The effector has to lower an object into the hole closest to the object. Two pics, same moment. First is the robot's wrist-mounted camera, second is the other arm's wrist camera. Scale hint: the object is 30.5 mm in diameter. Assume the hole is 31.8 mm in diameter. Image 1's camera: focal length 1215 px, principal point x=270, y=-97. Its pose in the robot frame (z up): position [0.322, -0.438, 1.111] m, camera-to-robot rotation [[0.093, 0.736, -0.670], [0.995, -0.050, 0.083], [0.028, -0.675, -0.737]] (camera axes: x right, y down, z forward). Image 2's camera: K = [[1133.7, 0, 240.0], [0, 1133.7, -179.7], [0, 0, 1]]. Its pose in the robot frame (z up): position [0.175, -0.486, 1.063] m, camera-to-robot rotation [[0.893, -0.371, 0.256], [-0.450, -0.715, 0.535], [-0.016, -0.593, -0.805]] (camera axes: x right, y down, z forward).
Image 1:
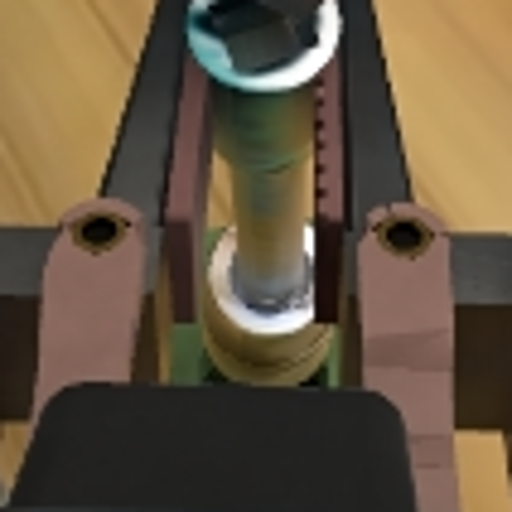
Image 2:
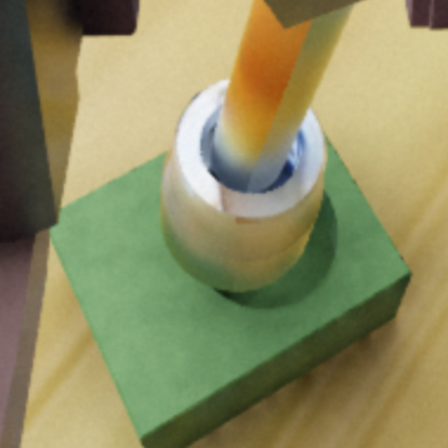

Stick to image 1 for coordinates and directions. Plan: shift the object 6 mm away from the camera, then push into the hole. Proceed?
No. That move goes the wrong way. Swing the object's top 6 degrees away from the camera, pivoting on its leading end. Move the object 6 mm toward the camera. Then push it straight in.
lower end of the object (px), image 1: x=267, y=325
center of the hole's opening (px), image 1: x=263, y=377
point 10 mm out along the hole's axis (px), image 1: x=264, y=361
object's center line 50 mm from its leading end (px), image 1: x=272, y=247
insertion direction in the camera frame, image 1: [-0.03, 0.67, 0.74]
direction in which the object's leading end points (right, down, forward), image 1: [-0.02, 0.60, 0.80]
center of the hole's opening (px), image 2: x=263, y=230
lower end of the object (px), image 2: x=235, y=214
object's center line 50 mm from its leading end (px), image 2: x=258, y=111
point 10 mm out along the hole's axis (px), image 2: x=263, y=215
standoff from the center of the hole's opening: 16 mm
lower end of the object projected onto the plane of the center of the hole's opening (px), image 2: x=236, y=238
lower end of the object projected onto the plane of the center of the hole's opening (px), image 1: x=265, y=353
